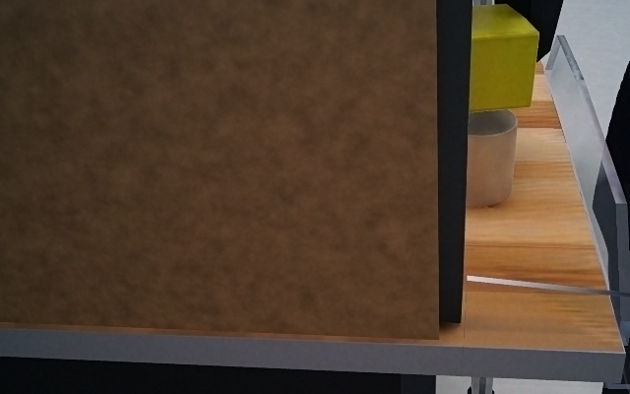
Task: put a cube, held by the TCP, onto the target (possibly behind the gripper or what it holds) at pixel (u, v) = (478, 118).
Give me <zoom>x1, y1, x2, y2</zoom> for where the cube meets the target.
<zoom>360, 0, 550, 190</zoom>
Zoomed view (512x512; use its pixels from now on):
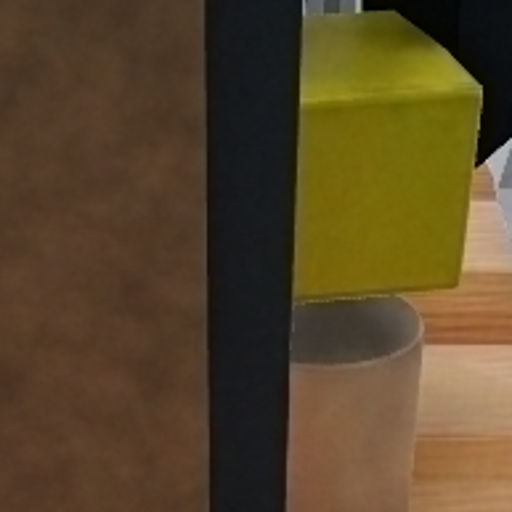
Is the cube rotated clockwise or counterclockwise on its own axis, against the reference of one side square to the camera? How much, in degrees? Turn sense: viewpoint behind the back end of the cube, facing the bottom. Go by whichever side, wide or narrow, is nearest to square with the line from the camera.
18.5° counterclockwise
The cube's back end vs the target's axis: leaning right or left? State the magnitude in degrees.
0.9° right
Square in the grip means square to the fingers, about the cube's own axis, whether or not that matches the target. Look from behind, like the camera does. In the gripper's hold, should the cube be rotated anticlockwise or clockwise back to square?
It should be rotated anticlockwise by 7.5 degrees.
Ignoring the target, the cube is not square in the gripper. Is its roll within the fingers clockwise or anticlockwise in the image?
Clockwise
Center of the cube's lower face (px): [321, 254]
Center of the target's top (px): [317, 318]
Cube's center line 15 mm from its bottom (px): [329, 150]
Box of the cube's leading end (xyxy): [189, 201, 463, 312]
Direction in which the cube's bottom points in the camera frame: [0.03, 0.85, 0.53]
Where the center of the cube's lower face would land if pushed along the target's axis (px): [317, 318]
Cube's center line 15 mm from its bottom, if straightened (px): [327, 149]
